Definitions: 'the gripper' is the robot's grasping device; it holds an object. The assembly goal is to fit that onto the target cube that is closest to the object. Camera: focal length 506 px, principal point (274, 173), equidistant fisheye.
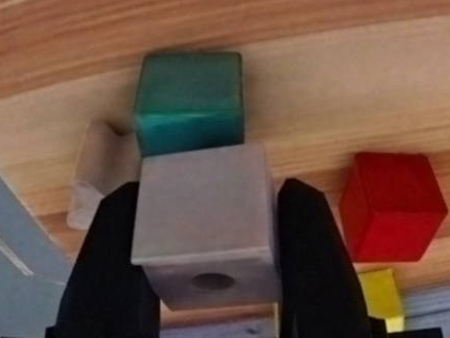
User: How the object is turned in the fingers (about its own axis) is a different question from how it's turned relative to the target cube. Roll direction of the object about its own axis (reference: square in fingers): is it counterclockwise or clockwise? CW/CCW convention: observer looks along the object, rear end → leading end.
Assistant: Counterclockwise

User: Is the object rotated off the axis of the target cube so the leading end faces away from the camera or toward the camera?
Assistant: Toward

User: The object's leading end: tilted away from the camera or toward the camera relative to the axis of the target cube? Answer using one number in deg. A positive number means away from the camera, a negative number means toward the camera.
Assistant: -6

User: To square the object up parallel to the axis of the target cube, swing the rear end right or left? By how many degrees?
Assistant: 0°

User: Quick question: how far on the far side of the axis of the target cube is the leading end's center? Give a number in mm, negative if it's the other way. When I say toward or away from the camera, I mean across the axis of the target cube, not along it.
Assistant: 0.6

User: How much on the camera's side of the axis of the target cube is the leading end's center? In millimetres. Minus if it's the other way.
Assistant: -0.6

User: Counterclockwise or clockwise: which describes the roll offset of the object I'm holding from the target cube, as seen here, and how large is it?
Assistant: Counterclockwise, 10°.

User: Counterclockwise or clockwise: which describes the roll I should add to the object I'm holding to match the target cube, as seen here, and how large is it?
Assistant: Clockwise, 10°.

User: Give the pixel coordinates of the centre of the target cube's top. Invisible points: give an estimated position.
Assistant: (190, 154)

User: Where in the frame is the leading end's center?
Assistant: (214, 183)

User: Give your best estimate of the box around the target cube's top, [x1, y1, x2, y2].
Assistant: [130, 111, 244, 191]

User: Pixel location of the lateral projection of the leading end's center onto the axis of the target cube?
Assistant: (189, 180)

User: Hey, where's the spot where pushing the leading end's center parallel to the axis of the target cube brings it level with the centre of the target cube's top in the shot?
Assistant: (215, 156)

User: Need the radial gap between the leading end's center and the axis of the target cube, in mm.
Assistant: 6.7 mm
